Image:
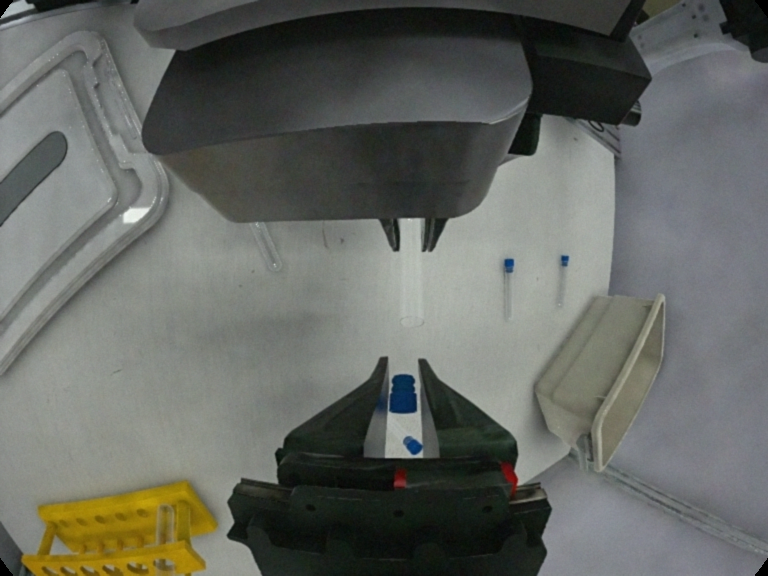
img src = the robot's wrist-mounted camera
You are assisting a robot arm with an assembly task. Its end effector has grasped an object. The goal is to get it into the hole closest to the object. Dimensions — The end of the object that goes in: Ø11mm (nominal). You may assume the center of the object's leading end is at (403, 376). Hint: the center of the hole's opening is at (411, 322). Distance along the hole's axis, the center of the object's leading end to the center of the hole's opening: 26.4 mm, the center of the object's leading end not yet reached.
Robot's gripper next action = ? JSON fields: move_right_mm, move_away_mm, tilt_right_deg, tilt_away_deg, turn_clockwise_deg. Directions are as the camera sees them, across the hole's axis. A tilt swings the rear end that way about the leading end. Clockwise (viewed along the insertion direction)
{"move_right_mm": 3.9, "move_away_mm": -4.5, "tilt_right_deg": 0, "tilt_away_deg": -2, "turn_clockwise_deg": 0}

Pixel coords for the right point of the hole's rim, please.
(423, 322)

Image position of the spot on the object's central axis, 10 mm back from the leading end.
(403, 397)

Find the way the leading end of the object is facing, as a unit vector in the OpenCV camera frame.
[0.03, -0.86, 0.51]

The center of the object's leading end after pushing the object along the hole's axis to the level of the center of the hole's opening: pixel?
(404, 326)

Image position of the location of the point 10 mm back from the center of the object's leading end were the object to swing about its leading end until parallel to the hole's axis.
(403, 397)

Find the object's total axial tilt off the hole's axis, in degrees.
2
